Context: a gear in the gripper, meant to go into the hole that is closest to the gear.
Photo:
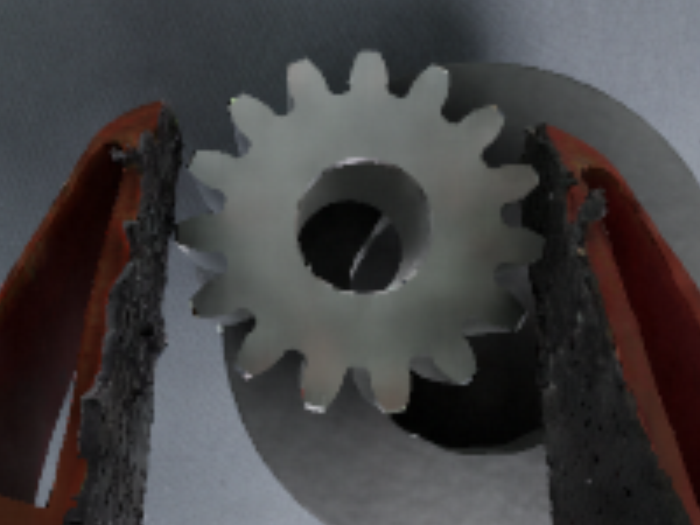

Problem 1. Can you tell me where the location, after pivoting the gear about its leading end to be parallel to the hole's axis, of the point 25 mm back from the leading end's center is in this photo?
[352, 215]

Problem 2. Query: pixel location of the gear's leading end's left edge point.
[197, 254]

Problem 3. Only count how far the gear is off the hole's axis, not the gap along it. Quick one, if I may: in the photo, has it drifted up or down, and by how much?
Up, 8.9 mm

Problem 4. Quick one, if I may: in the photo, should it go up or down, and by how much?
Down, 8.9 mm

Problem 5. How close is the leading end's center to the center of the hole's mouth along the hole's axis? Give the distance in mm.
Unclear when looking along the axis: probably 0 to 9 mm. A look from the side would settle it.

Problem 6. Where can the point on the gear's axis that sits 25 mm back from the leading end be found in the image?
[364, 226]

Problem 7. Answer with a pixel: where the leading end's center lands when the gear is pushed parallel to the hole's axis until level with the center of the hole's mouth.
[347, 257]

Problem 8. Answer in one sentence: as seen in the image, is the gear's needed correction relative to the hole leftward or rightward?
Its needed correction is rightward.

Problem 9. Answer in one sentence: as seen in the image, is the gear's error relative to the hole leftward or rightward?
Its error is leftward.

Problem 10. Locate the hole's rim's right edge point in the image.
[632, 295]

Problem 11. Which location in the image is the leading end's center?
[348, 252]
